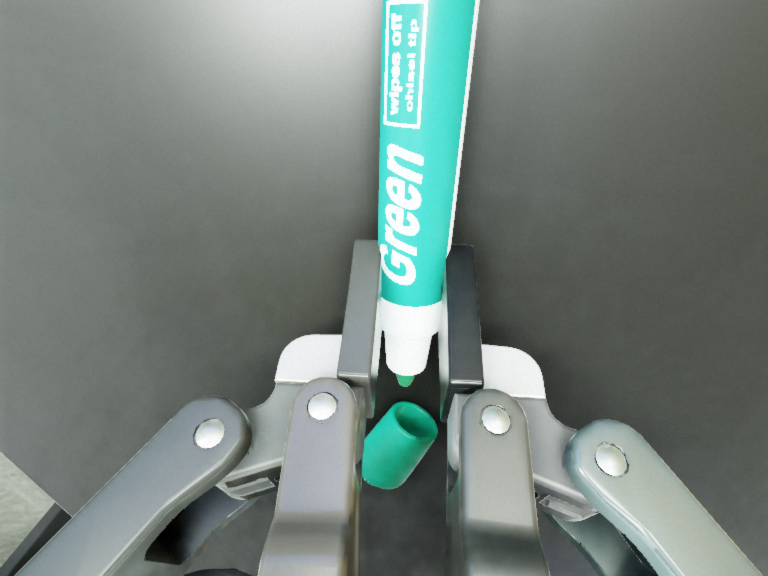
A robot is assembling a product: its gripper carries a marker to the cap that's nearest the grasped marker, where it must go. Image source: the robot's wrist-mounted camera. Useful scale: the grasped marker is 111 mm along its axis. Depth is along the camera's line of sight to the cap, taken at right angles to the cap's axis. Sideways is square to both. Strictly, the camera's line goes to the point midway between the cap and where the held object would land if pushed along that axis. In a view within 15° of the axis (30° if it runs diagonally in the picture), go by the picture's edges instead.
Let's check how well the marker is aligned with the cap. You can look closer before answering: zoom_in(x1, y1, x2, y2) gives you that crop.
zoom_in(310, 220, 550, 460)
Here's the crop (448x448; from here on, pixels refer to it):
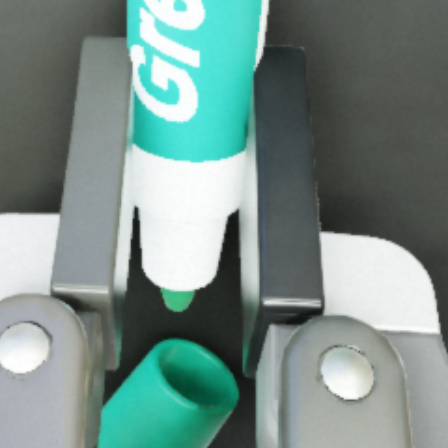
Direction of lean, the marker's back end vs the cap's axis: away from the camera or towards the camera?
Towards
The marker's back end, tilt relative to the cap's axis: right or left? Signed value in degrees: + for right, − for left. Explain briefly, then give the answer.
Leading end at (176, 305)
30 mm back along its center line: (188, 134)
If it were straight, that would be at (273, 151)
The difference has a component of 78.4 px left
At about 7.26 px/mm, that's 78.4 / 7.26 = 10.8 mm
Its back end leans asin(10.8 / 30) = 21° that way, so its leading end points right
So: -21
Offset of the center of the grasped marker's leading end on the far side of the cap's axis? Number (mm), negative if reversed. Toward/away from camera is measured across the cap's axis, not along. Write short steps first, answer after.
Leading end at (176, 305), cap at (195, 374)
Gap along the axis ≈ 12.9 mm
Pushed straight in, it lands at (141, 362)
Its miss has a component of 21.6 px towards the camera
Scale that way ≈ 3.85 px/mm
Offset = 21.6 / 3.85 = 5.6 mm
So: -5.6
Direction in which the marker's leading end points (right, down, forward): [-0.03, 0.89, 0.46]
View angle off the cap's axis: 53 degrees
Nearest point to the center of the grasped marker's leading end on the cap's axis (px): (232, 319)
